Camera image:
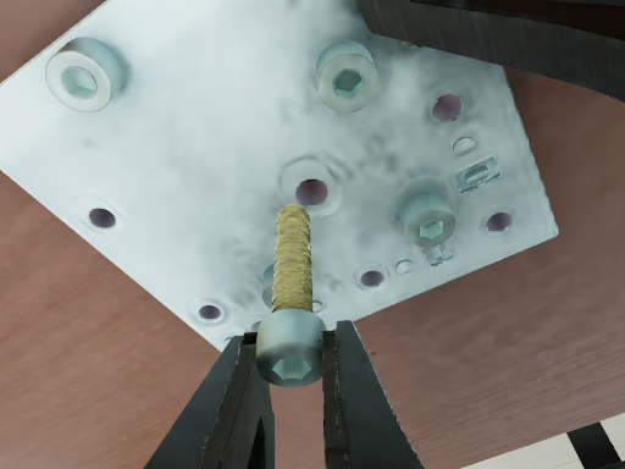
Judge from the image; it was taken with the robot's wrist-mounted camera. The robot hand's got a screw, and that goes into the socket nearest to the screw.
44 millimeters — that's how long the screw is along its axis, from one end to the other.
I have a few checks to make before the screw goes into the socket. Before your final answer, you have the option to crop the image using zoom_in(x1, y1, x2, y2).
zoom_in(190, 130, 380, 320)
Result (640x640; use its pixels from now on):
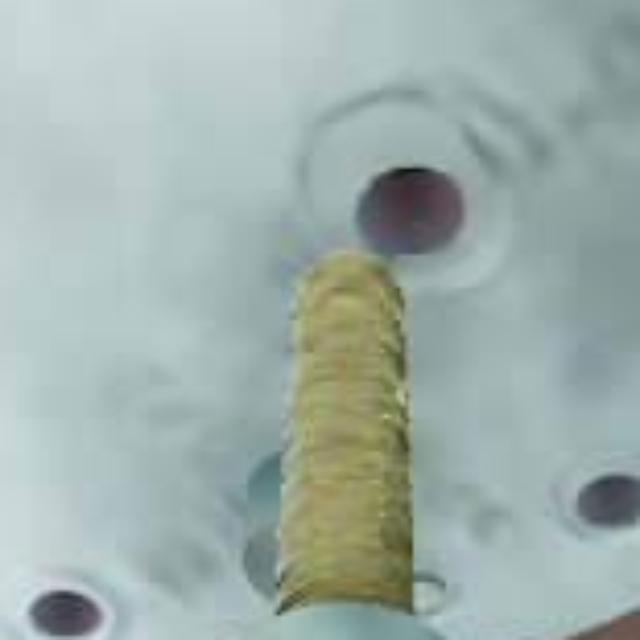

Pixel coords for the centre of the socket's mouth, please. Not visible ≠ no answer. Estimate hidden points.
(412, 214)

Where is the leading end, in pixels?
(349, 282)

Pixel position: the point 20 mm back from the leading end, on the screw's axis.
(348, 475)

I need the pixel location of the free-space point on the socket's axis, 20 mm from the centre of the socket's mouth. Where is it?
(425, 381)

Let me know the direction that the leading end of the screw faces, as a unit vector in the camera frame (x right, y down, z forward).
[-0.03, -0.63, 0.78]

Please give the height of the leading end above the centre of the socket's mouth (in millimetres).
9.5 mm

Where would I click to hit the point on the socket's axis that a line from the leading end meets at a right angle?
(418, 287)

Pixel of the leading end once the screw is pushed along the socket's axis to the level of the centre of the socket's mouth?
(348, 208)
